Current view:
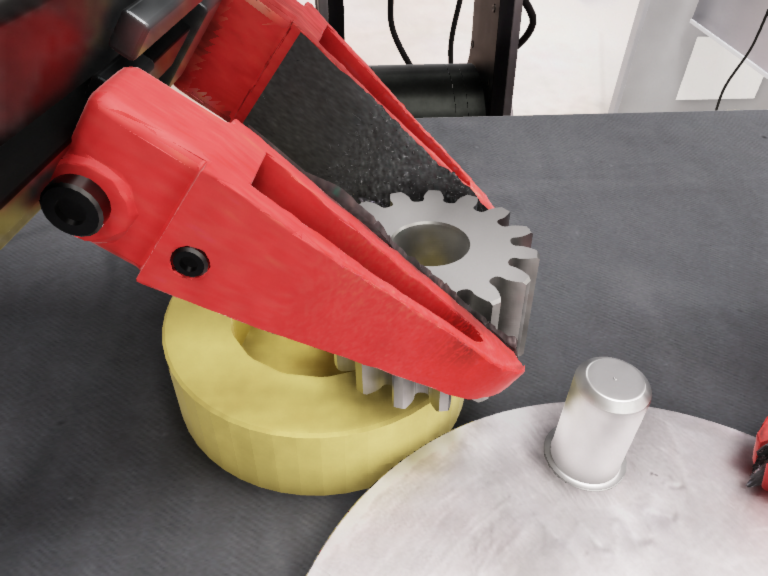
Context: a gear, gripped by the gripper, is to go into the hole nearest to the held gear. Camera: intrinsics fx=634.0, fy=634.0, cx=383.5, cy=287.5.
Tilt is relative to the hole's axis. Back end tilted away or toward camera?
away

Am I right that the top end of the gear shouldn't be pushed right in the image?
No

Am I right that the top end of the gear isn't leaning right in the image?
Yes

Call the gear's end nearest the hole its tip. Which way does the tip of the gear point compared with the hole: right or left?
Right

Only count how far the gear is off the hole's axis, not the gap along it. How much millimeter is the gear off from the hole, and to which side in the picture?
24.2 mm to the right

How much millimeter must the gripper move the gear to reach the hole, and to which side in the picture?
24.2 mm to the left

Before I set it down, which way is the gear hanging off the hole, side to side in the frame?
Right

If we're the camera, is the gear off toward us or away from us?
toward us

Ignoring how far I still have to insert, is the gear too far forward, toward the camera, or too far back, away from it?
It's too far forward.
